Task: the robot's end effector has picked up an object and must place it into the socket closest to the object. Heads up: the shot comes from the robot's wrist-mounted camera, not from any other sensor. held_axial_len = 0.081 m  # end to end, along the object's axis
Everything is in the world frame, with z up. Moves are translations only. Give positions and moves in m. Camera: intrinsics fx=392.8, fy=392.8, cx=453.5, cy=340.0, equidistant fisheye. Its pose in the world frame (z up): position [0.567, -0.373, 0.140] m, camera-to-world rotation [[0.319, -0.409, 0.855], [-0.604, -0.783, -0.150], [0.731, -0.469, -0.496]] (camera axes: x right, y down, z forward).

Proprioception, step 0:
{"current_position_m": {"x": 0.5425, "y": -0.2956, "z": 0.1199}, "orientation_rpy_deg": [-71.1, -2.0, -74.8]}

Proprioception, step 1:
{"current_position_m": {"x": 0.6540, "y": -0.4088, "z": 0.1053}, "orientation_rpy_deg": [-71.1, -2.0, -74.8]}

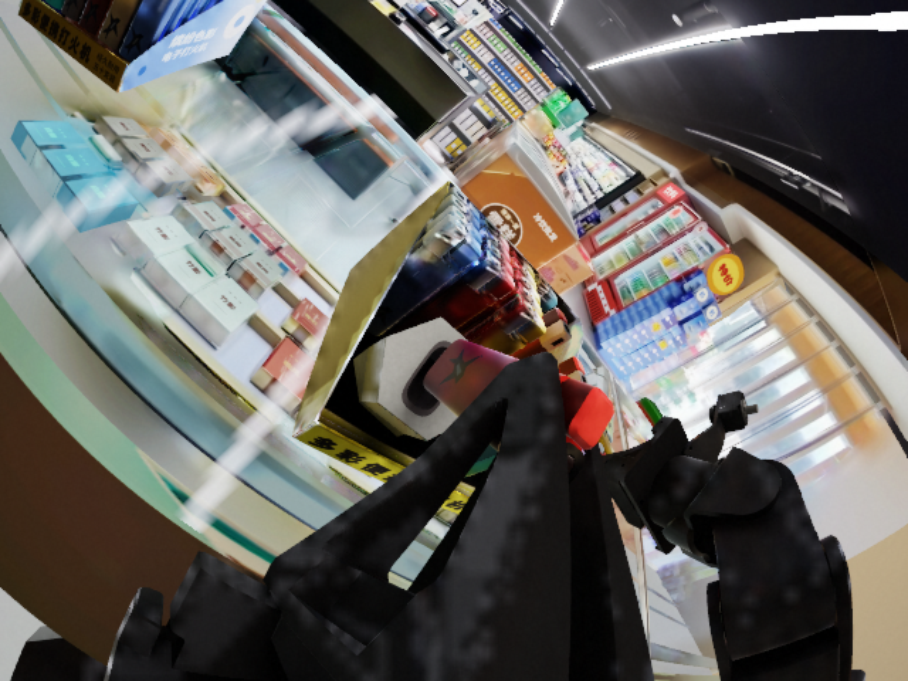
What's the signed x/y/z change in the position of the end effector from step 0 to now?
{"x": 0.1115, "y": -0.1132, "z": -0.0146}
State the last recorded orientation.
[-71.1, -2.0, -74.8]
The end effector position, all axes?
{"x": 0.6540, "y": -0.4088, "z": 0.1053}
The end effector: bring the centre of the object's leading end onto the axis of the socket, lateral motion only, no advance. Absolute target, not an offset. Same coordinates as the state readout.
{"x": 0.6500, "y": -0.4103, "z": 0.1023}
